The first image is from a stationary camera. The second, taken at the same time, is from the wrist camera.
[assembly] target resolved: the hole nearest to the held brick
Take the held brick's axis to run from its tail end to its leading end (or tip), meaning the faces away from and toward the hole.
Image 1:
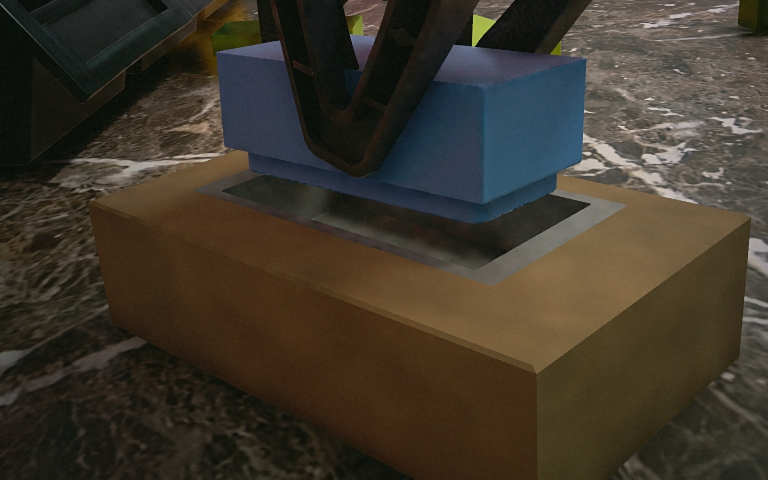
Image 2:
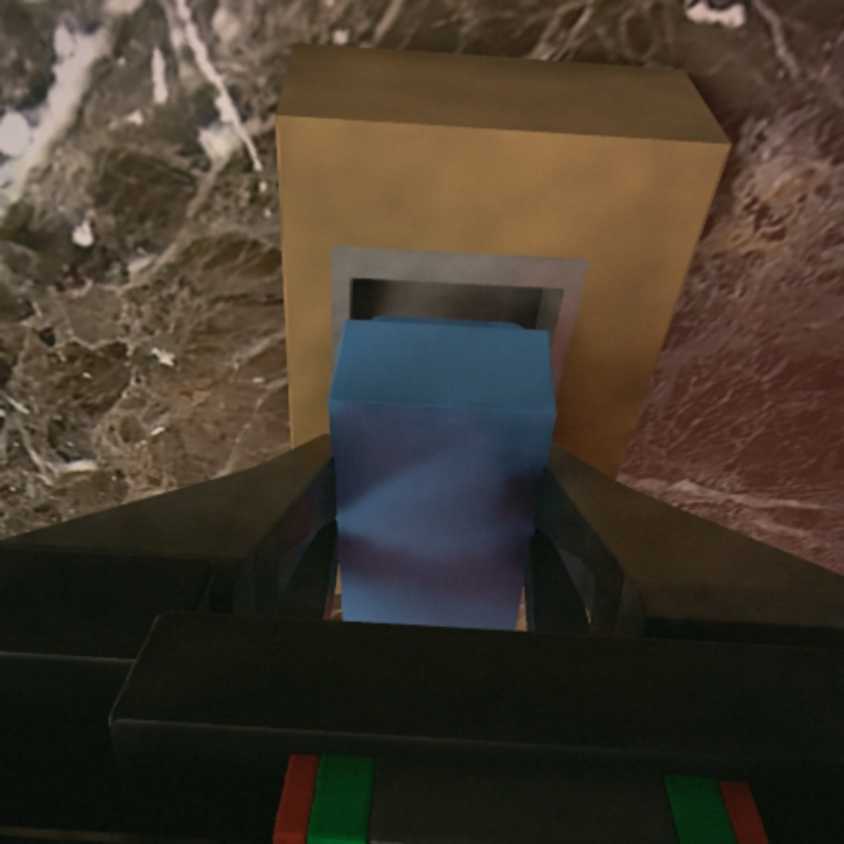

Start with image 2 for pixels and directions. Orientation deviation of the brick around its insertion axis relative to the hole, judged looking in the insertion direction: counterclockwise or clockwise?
counterclockwise
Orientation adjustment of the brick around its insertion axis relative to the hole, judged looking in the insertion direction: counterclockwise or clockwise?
clockwise
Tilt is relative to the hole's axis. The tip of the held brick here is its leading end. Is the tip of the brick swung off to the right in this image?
Yes.
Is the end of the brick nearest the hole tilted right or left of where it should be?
right
